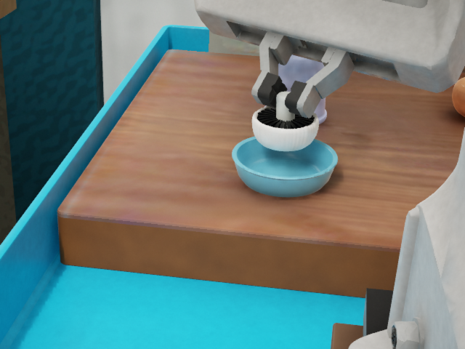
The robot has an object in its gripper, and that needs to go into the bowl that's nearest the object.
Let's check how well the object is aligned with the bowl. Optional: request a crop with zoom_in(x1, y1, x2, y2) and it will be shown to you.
zoom_in(210, 40, 390, 220)
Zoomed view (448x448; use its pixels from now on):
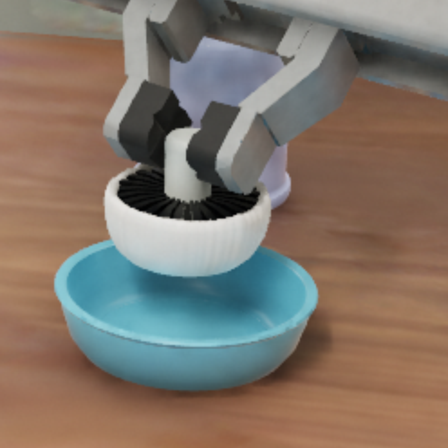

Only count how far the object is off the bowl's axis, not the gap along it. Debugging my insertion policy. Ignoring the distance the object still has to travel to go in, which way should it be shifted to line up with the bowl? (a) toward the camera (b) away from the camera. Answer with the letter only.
a

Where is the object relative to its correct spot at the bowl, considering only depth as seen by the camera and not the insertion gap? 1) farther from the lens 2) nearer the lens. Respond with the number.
1

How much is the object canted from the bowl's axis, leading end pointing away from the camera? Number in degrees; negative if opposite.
+0.3

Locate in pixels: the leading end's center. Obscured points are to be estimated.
[184, 253]

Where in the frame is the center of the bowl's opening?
[186, 284]

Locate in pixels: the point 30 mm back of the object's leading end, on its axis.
[189, 153]

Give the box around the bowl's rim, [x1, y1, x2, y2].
[65, 236, 307, 337]

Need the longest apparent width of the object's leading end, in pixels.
128 px

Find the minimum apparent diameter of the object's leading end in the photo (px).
52 px

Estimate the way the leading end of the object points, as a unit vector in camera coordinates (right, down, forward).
[-0.02, 0.90, 0.44]

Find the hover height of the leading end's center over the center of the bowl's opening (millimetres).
5.5 mm

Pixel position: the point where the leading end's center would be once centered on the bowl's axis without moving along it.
[187, 266]

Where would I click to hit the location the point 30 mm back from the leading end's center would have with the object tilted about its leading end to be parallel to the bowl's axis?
[190, 153]

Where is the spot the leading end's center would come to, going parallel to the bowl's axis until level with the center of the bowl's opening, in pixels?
[183, 271]
